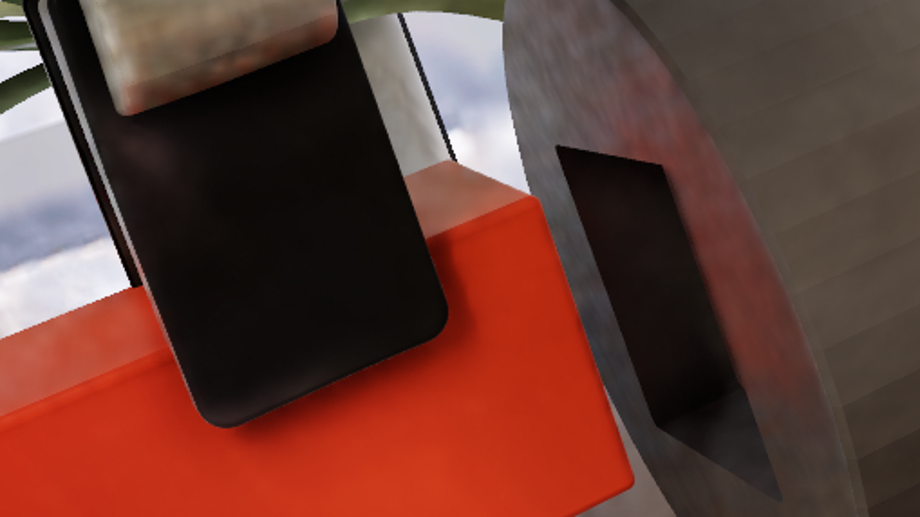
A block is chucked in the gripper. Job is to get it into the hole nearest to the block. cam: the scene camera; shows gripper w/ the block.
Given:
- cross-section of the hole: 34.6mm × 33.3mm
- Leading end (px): [540, 310]
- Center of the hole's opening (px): [660, 310]
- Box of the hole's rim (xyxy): [553, 144, 785, 506]
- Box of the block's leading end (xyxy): [451, 155, 641, 487]
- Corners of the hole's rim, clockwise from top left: [553, 144], [667, 165], [785, 506], [654, 425]
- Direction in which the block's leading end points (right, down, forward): [0.88, -0.36, 0.31]
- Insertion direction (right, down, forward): [0.88, -0.36, 0.30]
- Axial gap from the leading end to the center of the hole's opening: 11 mm
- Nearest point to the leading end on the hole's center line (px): [556, 357]
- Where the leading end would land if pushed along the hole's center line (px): [644, 265]
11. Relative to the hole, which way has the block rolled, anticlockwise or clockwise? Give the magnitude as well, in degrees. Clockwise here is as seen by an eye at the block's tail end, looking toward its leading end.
3 degrees clockwise
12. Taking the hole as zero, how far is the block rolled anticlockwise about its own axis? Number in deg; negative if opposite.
-3
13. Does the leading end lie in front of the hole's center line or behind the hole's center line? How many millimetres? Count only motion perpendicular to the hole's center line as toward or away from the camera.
2 mm in front
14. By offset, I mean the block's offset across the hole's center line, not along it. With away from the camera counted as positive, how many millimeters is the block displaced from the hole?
-2 mm
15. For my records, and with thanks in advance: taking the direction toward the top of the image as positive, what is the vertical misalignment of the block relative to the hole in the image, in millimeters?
+5 mm
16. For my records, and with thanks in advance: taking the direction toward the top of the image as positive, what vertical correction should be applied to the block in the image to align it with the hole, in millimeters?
-5 mm
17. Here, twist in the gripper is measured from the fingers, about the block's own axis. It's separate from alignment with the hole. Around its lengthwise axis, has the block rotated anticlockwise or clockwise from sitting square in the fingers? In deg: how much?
2 degrees clockwise
